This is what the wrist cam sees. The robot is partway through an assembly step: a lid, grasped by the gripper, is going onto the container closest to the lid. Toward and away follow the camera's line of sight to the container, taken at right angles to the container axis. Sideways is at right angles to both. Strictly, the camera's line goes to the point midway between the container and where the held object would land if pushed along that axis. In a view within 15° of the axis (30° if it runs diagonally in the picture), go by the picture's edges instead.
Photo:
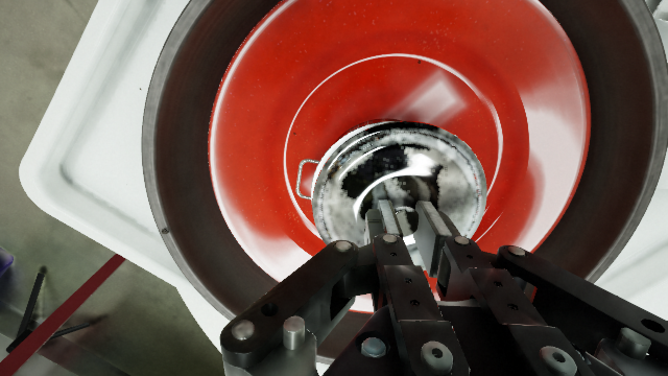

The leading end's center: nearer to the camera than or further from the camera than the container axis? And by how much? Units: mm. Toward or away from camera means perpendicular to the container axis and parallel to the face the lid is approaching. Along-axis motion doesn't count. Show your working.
Leading end at [398, 206], container at [386, 197]
Gap along the axis ≈ 28.8 mm
Pushed straight on, it lands at [390, 185]
Its miss has a component of 10.1 px nearer to the camera
Scale that way ≈ 1.36 px/mm
Offset = 10.1 / 1.36 = 7.4 mm
=> nearer, 7.4 mm
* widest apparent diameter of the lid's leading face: 176 px
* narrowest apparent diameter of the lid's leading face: 151 px
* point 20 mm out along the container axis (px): [391, 212]
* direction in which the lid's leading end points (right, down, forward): [0.02, -0.42, 0.91]
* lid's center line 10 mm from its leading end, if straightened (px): [401, 215]
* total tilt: 0°
